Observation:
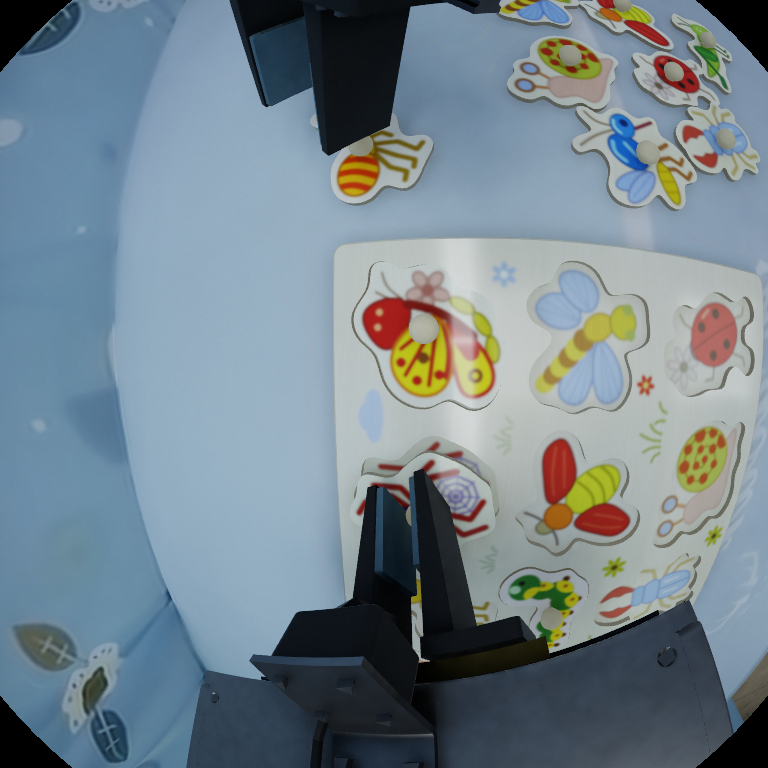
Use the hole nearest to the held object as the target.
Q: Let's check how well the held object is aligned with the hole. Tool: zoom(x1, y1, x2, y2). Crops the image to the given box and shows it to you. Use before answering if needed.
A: zoom(340, 340, 640, 640)
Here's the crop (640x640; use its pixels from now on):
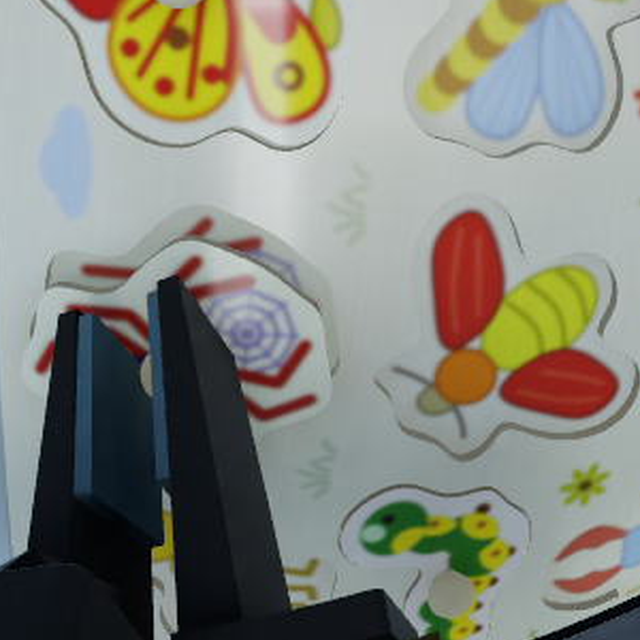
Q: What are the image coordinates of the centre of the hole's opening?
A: (180, 342)
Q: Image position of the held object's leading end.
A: (174, 370)
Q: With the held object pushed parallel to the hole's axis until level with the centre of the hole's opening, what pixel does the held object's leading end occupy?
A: (176, 366)
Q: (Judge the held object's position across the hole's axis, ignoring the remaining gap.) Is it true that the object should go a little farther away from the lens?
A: No
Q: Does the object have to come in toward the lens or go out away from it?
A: in
